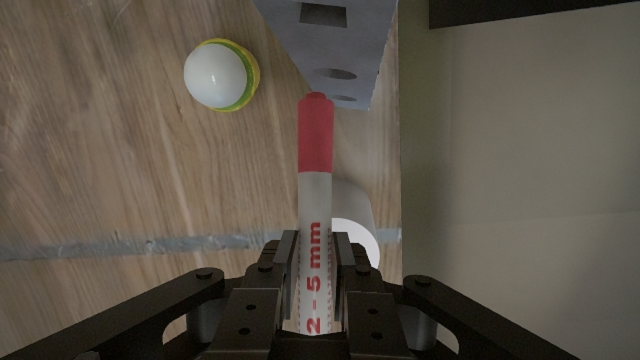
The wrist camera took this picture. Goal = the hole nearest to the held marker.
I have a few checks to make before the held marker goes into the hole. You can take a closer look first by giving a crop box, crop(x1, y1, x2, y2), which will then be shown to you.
crop(210, 10, 460, 260)
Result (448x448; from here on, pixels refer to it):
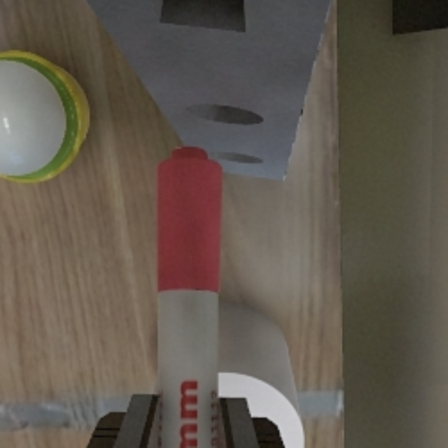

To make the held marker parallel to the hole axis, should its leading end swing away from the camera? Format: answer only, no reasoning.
no

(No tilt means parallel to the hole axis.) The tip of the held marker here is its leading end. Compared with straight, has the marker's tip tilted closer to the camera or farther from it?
Farther from the camera.

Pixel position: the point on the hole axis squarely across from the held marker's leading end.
(219, 156)

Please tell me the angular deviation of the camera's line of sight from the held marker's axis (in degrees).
70 degrees

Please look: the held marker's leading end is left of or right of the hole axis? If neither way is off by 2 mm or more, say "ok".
left

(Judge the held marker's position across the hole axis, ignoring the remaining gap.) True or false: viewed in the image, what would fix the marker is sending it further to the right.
True

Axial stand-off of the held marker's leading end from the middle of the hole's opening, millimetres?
11.1 mm

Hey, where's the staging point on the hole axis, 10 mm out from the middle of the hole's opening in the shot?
(219, 152)

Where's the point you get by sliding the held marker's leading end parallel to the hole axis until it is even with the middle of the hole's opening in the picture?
(195, 110)

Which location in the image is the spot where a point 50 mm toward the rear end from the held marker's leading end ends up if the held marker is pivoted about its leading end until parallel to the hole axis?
(162, 333)

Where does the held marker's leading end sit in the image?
(189, 151)

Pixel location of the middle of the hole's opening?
(225, 114)

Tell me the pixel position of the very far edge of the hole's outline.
(223, 122)

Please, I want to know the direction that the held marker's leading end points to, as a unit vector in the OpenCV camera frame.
[0.00, -0.99, 0.11]

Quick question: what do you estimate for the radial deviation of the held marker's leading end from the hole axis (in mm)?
8.2 mm
